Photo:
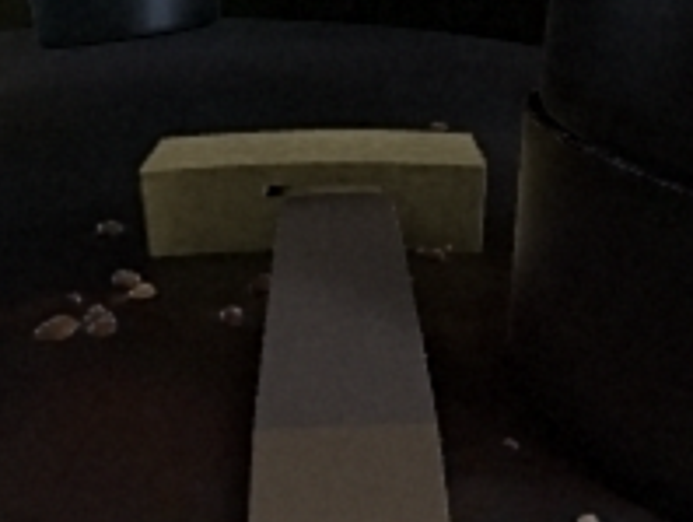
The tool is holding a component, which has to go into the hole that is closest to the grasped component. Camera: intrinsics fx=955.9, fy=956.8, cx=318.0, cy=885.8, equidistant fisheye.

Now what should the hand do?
Swing the component's back end 4 degrees to the near side, pivoting on its leading end. Shift the component 0.32 cm left. Then push it straight in.
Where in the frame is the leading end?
(336, 194)
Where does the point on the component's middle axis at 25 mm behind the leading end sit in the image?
(337, 228)
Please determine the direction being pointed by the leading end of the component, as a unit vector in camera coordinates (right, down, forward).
[0.00, -0.88, 0.48]
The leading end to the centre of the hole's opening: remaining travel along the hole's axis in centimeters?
Unclear from this far: about 0.00 to 2.60 cm. A closer look would settle it.
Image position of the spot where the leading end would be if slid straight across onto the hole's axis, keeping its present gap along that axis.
(323, 192)
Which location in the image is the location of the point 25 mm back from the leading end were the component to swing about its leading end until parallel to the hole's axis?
(335, 222)
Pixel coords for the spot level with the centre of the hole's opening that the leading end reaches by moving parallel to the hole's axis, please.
(336, 192)
